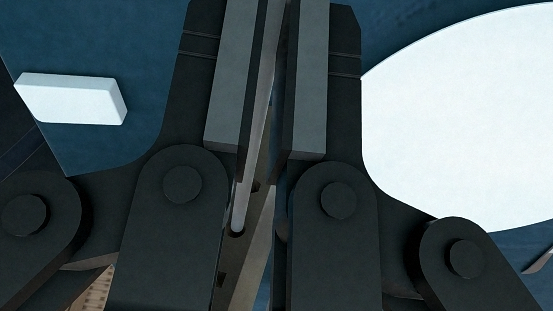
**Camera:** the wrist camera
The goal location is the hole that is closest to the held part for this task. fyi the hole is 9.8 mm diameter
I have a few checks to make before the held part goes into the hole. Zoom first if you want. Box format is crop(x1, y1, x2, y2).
crop(180, 170, 280, 270)
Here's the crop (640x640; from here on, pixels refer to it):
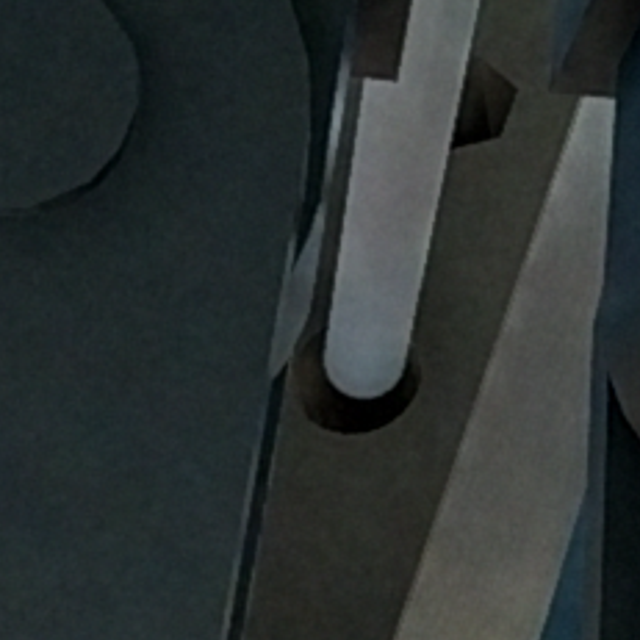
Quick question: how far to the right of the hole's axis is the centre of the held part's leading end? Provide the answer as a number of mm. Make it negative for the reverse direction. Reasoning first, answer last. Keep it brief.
Leading end at (363, 364), hole at (356, 374)
Gap along the axis ≈ 2.4 mm
Pushed straight in, it lands at (367, 379)
Its miss has a component of 9.3 px to the right
Scale that way ≈ 13.47 px/mm
Offset = 9.3 / 13.47 = 0.7 mm
Final answer: 0.7
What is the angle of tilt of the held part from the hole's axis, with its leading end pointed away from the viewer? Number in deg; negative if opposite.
9
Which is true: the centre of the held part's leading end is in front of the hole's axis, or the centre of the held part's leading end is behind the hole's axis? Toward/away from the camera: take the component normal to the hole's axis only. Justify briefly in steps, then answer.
Leading end at (363, 364), hole at (356, 374)
Gap along the axis ≈ 2.4 mm
Pushed straight in, it lands at (367, 379)
Its miss has a component of 7.3 px toward the viewer
Scale that way ≈ 11.8 px/mm
Offset = 7.3 / 11.8 = 0.6 mm
Final answer: In front
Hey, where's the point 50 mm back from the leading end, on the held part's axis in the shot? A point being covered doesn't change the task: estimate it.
(420, 38)
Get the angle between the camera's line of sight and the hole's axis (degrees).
29 degrees
